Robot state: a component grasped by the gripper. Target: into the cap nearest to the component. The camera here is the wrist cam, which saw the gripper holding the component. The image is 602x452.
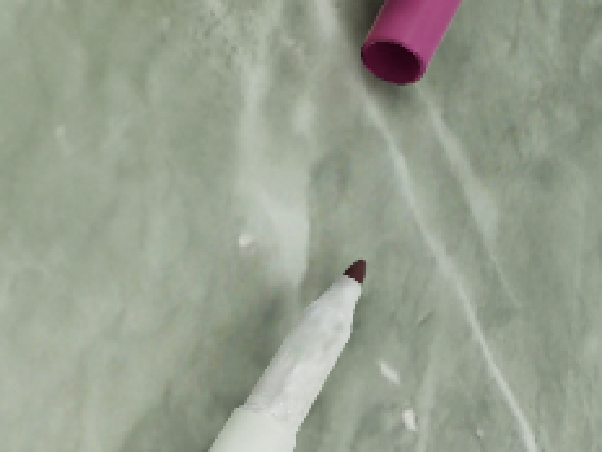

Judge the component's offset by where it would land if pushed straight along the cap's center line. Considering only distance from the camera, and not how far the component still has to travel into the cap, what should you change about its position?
Move it closer to the camera
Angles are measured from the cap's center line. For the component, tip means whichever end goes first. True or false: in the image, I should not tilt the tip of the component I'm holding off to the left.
False
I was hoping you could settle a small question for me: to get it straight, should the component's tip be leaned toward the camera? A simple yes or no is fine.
Yes
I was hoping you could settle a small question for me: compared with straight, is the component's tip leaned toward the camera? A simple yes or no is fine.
No
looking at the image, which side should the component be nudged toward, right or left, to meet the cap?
left
